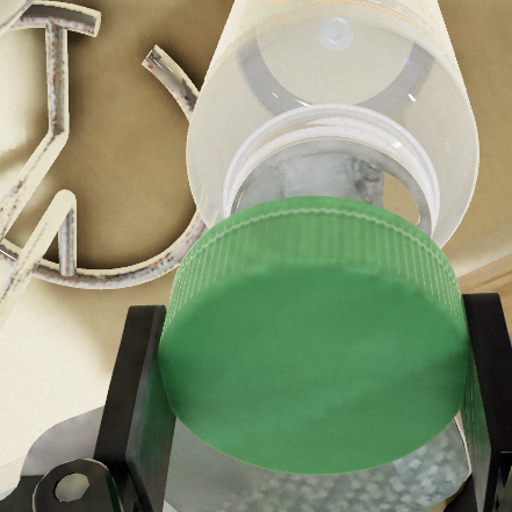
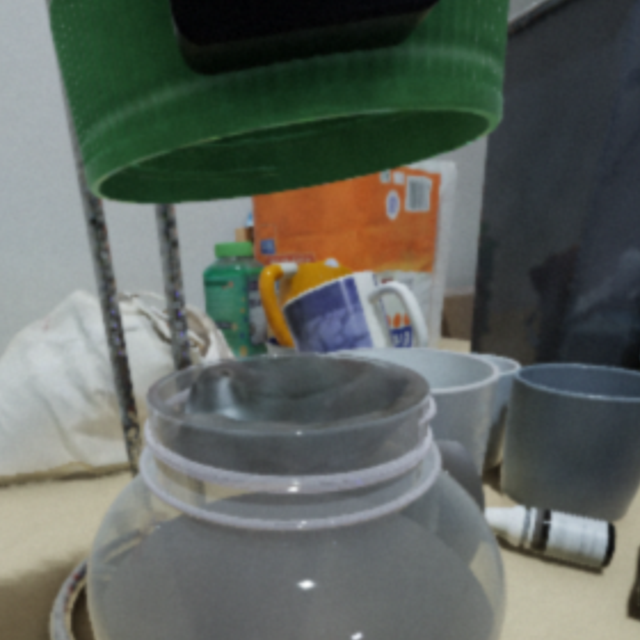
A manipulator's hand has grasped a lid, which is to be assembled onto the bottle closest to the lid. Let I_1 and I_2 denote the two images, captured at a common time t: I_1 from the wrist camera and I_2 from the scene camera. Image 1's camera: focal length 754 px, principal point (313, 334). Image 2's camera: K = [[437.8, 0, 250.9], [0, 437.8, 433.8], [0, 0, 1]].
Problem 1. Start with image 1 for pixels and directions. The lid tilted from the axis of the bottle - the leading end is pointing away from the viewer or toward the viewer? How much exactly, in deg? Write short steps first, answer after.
If it were straight, the lid would be seen about 38° from end-on
It's seen about 43° from end-on
Its rear end leans 43 - 38 = 5° away from the viewer, so its leading end points toward the viewer
So: 5 deg toward

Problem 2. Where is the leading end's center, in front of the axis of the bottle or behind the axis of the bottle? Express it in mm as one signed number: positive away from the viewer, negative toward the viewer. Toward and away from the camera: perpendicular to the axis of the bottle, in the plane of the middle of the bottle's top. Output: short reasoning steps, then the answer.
Image 1: leading end at (315, 316), bottle at (329, 234)
Image 2: leading end at (284, 170), bottle at (284, 380)
Let g be the gap along the axis, d the offset away from image 1's camera, and s the offset to the right in image 1
s ≈ -2.4 mm
In image 1 it looks 16.7 mm out along the axis: 0.53 g + 0.85 d + 0.01 s = 16.7
In image 2 it looks 32.3 mm out along the axis: 0.96 g - 0.26 s = 32.3
Solving: g = 33.0 mm, d = -0.9 mm
So: -0.9

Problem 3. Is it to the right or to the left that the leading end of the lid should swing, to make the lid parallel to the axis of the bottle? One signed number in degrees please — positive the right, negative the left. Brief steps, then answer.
Leading end at (315, 316)
10 mm back along its center line: (314, 351)
If it were straight, that would be at (314, 348)
The difference has a component of 0.9 px to the right
At about 5.15 px/mm, that's 0.9 / 5.15 = 0.2 mm
Its rear end leans asin(0.2 / 10) = 1° that way, so its leading end points to the left
So: 1
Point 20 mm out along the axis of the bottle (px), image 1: (328, 282)
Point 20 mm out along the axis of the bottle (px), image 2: (281, 260)
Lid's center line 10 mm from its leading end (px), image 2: (277, 92)
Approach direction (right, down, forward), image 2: [0.05, 0.93, 0.38]
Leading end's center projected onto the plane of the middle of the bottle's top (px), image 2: (287, 377)
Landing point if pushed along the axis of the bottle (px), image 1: (319, 231)

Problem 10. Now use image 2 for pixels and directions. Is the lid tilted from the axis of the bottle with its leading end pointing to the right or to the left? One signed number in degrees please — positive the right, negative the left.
5

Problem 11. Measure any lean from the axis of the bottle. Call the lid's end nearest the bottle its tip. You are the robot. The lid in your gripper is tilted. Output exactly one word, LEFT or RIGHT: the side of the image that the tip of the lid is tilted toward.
RIGHT
